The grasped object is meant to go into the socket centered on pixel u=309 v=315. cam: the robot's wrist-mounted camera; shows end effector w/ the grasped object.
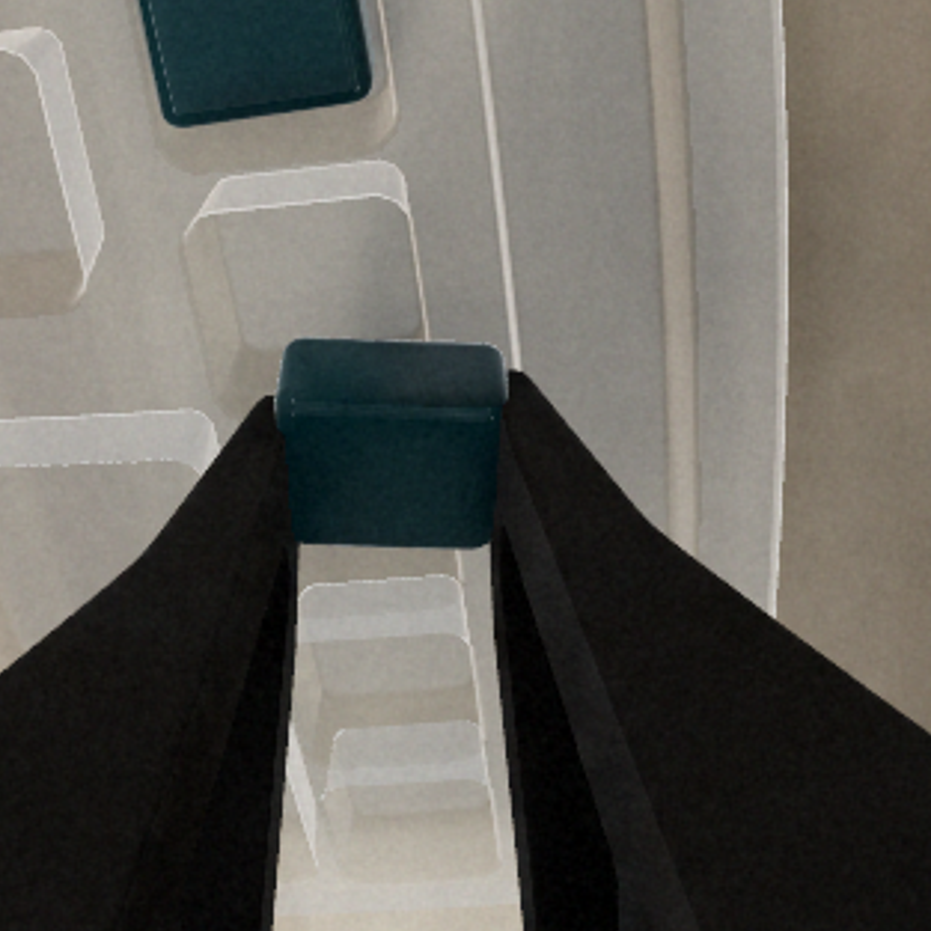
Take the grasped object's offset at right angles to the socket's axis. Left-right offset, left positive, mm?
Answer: -9 mm

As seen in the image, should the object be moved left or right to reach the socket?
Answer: Left

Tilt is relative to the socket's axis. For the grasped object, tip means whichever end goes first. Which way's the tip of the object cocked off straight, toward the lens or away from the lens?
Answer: Toward

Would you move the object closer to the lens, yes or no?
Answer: Yes

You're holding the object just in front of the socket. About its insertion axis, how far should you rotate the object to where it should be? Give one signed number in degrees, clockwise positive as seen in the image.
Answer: -9°

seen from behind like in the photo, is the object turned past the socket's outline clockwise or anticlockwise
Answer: clockwise
